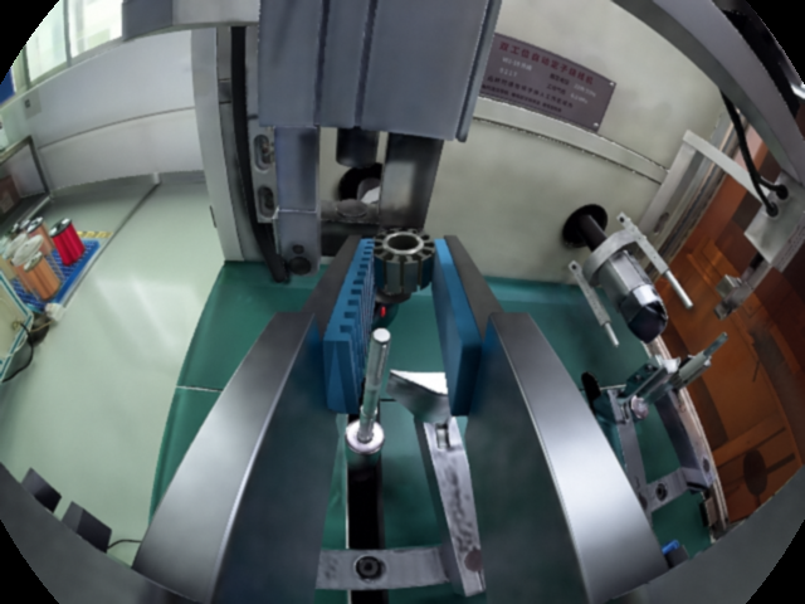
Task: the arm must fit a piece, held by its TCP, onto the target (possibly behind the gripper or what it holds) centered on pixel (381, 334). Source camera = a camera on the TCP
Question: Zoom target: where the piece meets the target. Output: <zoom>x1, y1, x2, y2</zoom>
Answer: <zoom>280, 200, 470, 390</zoom>
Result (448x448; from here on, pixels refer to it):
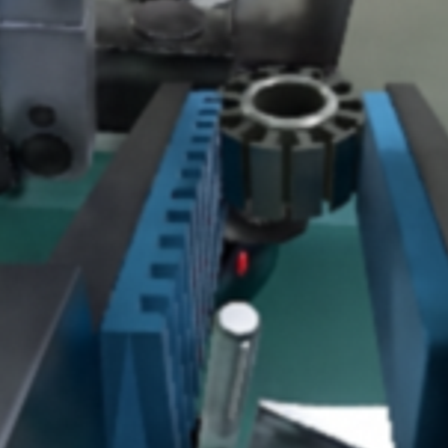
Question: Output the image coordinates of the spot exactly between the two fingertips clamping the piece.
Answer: [288, 150]
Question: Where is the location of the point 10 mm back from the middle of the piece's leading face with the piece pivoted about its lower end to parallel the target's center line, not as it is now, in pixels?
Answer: [302, 113]
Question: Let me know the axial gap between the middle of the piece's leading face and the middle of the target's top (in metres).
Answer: 0.0317
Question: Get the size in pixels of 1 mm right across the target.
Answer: 6.5
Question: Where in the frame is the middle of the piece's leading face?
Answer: [288, 178]
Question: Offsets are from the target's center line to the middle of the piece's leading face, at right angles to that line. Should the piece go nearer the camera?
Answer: No
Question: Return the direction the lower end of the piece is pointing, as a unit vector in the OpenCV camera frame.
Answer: [0.00, 0.73, 0.68]
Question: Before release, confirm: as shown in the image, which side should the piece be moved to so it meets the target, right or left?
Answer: Left
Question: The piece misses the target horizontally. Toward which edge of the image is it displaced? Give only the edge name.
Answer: right
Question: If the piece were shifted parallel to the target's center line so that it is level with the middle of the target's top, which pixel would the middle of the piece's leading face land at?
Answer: [256, 331]
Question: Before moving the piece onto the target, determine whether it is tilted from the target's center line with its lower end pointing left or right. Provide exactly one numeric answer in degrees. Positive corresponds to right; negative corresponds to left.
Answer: 9
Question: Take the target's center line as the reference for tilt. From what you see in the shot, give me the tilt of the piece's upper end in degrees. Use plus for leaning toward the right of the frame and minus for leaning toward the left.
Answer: -9°
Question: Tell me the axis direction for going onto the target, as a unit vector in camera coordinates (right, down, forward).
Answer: [-0.15, 0.67, 0.73]
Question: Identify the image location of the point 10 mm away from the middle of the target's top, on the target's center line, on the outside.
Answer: [246, 276]
